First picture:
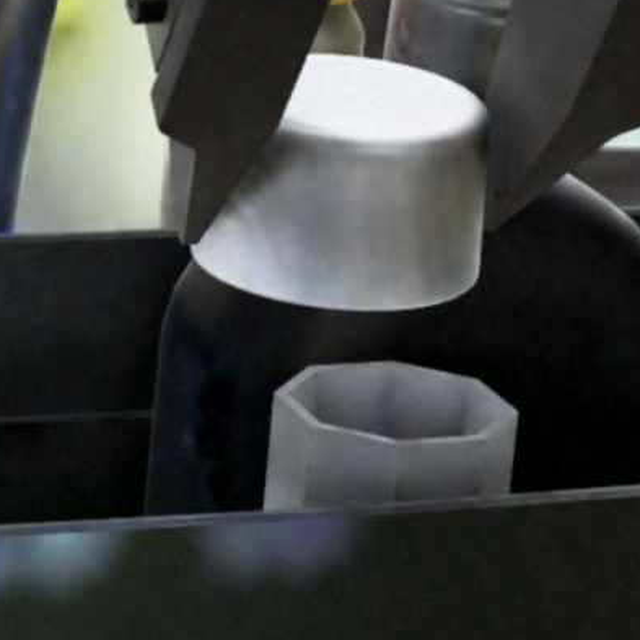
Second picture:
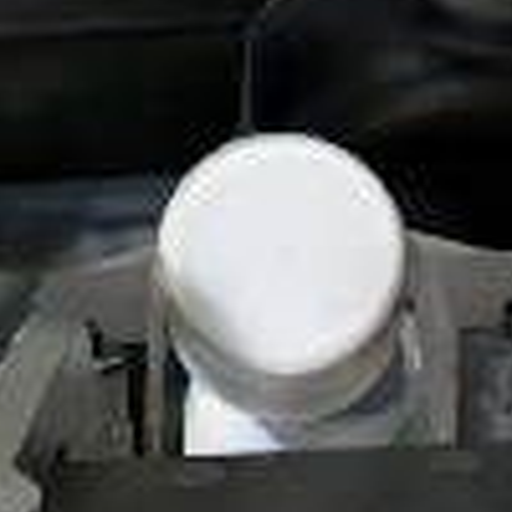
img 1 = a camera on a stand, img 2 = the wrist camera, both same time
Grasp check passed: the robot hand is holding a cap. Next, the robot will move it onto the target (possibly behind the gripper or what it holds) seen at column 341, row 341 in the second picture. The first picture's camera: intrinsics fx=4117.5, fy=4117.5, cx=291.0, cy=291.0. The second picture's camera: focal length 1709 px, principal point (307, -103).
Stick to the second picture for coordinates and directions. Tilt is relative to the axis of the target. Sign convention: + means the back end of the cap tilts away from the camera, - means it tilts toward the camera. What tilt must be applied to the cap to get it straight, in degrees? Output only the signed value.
+2

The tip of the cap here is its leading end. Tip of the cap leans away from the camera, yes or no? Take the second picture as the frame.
Yes

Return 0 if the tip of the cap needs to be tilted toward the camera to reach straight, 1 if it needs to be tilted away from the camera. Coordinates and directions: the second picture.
0

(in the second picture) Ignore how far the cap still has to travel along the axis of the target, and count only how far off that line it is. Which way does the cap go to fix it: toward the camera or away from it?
Away from the camera, 2 mm.

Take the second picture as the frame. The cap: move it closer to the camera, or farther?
Farther

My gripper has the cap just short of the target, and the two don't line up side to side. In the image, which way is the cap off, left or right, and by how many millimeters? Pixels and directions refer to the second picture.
Left, 9 mm

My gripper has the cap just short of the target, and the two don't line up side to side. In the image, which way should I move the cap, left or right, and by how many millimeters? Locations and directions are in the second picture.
Right, 9 mm
